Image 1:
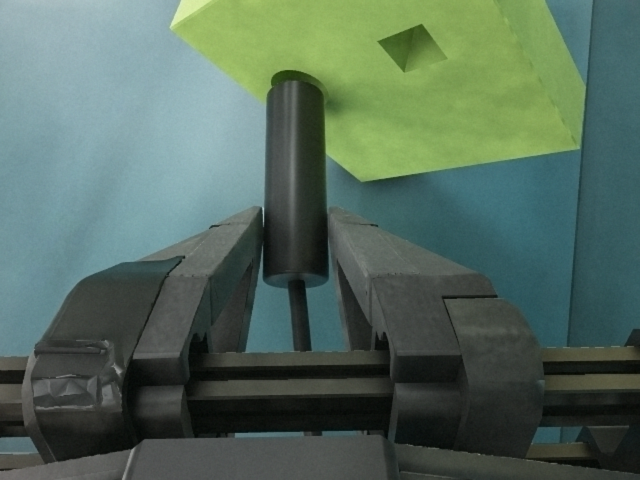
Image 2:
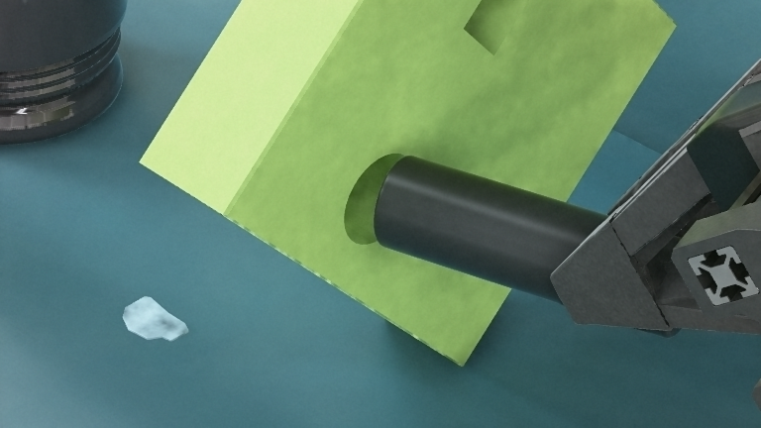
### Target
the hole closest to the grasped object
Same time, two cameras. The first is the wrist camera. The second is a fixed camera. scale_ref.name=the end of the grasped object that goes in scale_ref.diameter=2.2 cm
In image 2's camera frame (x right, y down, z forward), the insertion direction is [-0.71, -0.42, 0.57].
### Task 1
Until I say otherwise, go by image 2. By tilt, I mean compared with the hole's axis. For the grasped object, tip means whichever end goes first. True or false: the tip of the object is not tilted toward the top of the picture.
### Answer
True
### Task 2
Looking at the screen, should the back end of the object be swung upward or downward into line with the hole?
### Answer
downward
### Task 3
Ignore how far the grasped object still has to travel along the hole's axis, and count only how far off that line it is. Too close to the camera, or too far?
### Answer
Too close.
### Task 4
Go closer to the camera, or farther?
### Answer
Farther.
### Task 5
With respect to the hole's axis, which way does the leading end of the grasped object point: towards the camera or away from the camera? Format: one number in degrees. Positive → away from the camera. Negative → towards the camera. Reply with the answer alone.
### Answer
-10
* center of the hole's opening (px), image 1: (299, 90)
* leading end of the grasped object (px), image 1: (295, 97)
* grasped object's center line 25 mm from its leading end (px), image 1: (295, 155)
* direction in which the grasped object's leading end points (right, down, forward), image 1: [-0.02, -0.94, 0.34]
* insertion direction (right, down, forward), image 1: [0.24, -0.92, 0.31]
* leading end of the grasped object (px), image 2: (395, 200)
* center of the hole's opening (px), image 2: (380, 199)
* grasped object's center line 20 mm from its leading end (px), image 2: (472, 224)
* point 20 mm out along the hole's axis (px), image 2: (442, 236)
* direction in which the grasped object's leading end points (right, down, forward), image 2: [-0.87, -0.28, 0.41]
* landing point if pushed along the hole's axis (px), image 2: (379, 190)
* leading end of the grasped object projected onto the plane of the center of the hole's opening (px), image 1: (298, 86)
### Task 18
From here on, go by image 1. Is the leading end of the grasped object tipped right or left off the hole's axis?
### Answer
left
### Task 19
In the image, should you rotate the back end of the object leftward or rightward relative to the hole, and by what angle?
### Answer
Leftward, 15°
